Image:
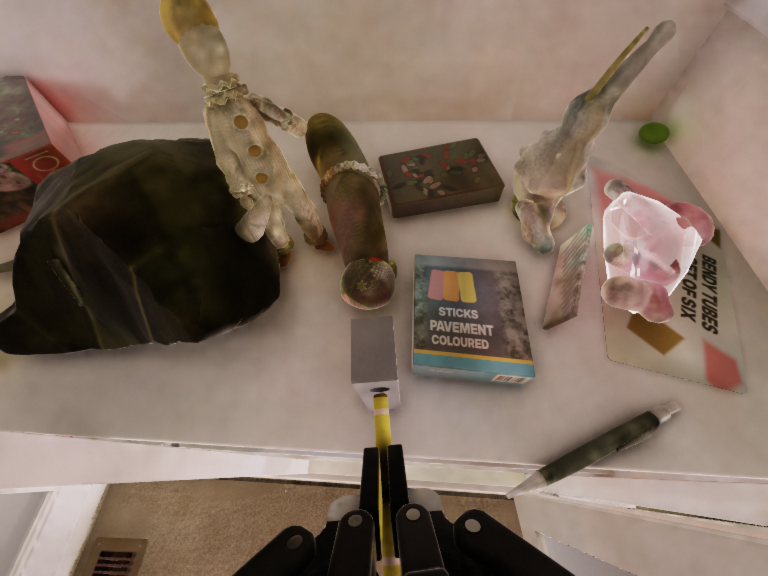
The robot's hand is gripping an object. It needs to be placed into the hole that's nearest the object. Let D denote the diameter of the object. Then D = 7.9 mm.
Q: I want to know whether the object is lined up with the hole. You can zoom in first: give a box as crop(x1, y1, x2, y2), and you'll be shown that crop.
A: crop(330, 370, 430, 470)
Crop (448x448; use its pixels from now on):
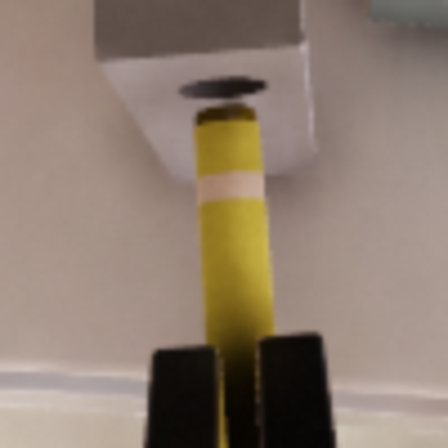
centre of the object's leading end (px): [225, 110]
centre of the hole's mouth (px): [222, 88]
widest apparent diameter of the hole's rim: 91 px
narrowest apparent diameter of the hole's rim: 21 px
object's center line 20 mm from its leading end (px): [237, 294]
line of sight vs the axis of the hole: 77°
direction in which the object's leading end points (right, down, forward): [-0.08, -0.85, 0.52]
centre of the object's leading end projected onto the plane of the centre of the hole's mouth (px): [223, 84]
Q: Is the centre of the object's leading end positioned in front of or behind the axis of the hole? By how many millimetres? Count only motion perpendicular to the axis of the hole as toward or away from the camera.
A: Unclear from this view: probably between 7.0 mm in front and 4.0 mm behind. A closer look or another angle would help.
